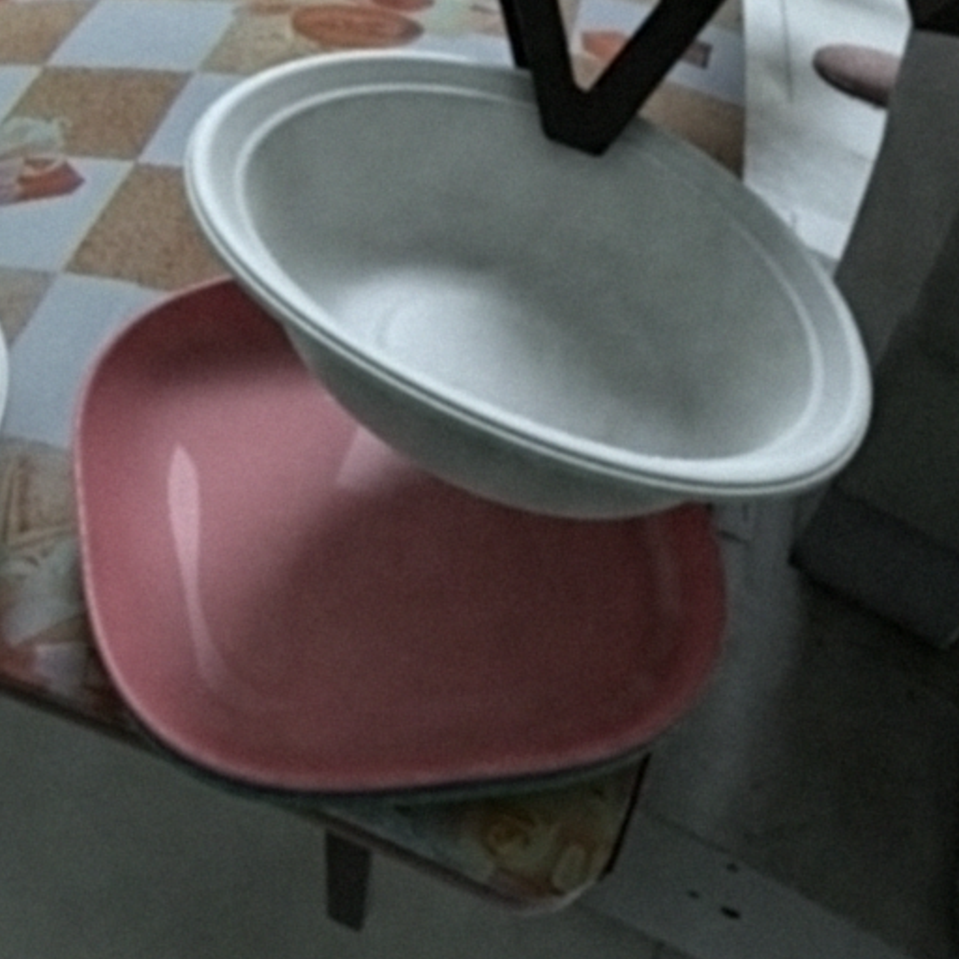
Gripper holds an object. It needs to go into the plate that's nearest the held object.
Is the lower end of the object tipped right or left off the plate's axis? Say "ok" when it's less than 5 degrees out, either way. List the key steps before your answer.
Lower end at [502, 367]
30 mm back along its center line: [536, 261]
If it were straight, that would be at [512, 267]
The difference has a component of 25.2 px right
At about 5.06 px/mm, that's 25.2 / 5.06 = 5.0 mm
Its rear end leans asin(5.0 / 30) = 10° that way, so its lower end points left
Answer: Left
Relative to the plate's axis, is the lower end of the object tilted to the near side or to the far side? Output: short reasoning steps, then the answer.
Lower end at [502, 367]
30 mm back along its center line: [536, 261]
If it were straight, that would be at [512, 267]
The difference has a component of 12.0 px to the far side
At about 3.27 px/mm, that's 12.0 / 3.27 = 3.7 mm
Its rear end leans asin(3.7 / 30) = 7° that way, so its lower end points to the near side
Answer: Near side
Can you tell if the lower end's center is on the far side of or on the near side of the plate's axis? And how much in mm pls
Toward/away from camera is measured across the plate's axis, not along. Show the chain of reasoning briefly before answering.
Lower end at [502, 367], plate at [391, 471]
Gap along the axis ≈ 15.5 mm
Pushed straight in, it lands at [497, 412]
Its miss has a component of 74.7 px to the far side
Scale that way ≈ 3.41 px/mm
Offset = 74.7 / 3.41 = 21.9 mm
Answer: Far side, 21.9 mm
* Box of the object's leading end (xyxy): [327, 257, 667, 507]
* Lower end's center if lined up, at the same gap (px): [391, 427]
